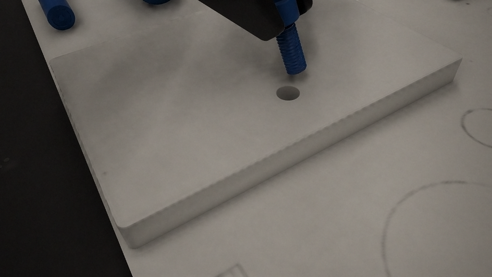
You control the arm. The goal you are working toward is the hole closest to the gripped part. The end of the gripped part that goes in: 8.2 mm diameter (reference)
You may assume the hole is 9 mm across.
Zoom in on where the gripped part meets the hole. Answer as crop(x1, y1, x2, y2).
crop(240, 0, 380, 140)
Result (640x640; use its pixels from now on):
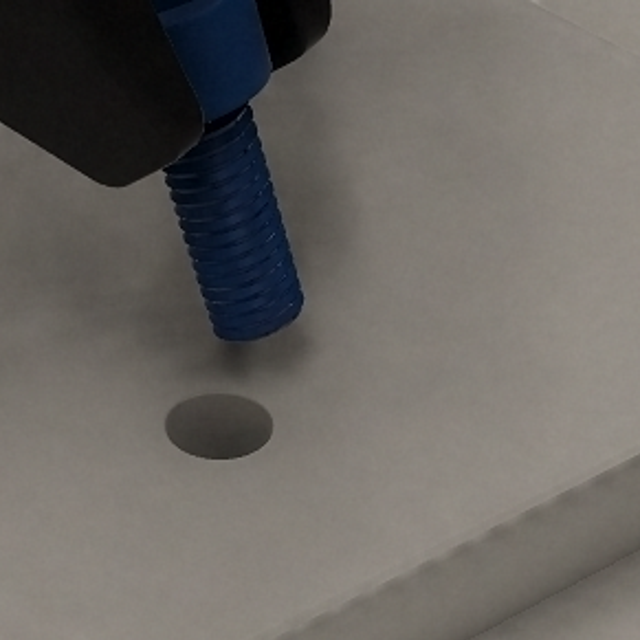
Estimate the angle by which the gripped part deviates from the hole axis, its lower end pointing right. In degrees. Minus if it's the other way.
17
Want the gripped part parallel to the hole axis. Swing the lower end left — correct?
yes
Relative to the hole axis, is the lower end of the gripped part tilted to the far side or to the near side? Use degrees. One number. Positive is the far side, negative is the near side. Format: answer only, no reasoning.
-6
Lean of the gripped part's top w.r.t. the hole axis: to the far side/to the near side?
far side
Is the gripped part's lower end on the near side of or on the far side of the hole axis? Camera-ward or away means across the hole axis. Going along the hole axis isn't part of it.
far side
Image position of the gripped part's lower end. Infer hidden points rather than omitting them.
[259, 318]
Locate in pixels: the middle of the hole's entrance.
[218, 424]
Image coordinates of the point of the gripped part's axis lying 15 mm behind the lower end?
[213, 158]
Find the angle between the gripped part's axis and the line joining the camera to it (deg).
62
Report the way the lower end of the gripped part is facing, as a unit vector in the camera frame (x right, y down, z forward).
[0.33, 0.74, 0.58]
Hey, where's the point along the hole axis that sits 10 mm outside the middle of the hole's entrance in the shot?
[222, 326]
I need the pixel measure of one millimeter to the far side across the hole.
7.4
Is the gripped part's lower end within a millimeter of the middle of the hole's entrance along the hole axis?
no
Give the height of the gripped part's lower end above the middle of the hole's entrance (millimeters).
5.5
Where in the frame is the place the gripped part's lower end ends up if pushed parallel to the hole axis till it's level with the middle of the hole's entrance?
[256, 370]
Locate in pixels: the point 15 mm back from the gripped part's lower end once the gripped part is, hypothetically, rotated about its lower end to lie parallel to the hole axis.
[268, 160]
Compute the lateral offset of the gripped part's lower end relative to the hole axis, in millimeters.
8.3
